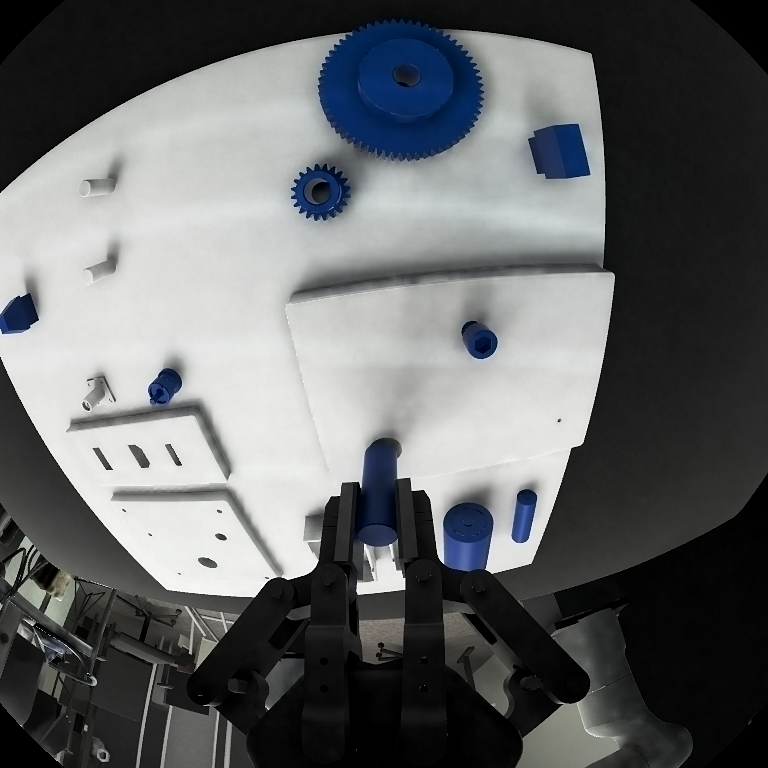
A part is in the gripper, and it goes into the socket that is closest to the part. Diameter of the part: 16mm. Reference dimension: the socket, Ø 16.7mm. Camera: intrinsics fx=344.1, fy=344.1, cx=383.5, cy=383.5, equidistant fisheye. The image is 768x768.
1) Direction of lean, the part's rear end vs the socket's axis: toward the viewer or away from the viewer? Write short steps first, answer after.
Leading end at (380, 455)
30 mm back along its center line: (379, 500)
If it were straight, that would be at (385, 501)
The difference has a component of 1.2 px toward the viewer
At about 1.49 px/mm, that's 1.2 / 1.49 = 0.8 mm
Its rear end leans asin(0.8 / 30) = 2° that way, so its leading end points away from the viewer
Answer: Toward
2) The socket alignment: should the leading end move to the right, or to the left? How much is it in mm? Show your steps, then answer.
Leading end at (380, 455), socket at (385, 450)
Gap along the axis ≈ 3.9 mm
Pushed straight in, it lands at (380, 450)
Its miss has a component of 5.2 px to the left
Scale that way ≈ 1.99 px/mm
Offset = 5.2 / 1.99 = 2.6 mm
Answer: Right, 2.6 mm
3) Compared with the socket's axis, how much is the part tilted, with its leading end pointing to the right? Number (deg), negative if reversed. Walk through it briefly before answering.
Leading end at (380, 455)
30 mm back along its center line: (379, 500)
If it were straight, that would be at (385, 501)
The difference has a component of 6.3 px to the left
At about 2.35 px/mm, that's 6.3 / 2.35 = 2.7 mm
Its rear end leans asin(2.7 / 30) = 5° that way, so its leading end points to the right
Answer: 5
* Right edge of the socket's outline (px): (402, 448)
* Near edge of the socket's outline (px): (384, 437)
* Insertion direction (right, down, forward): [-0.07, -0.50, 0.86]
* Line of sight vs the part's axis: 41°
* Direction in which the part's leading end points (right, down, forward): [0.02, -0.48, 0.87]
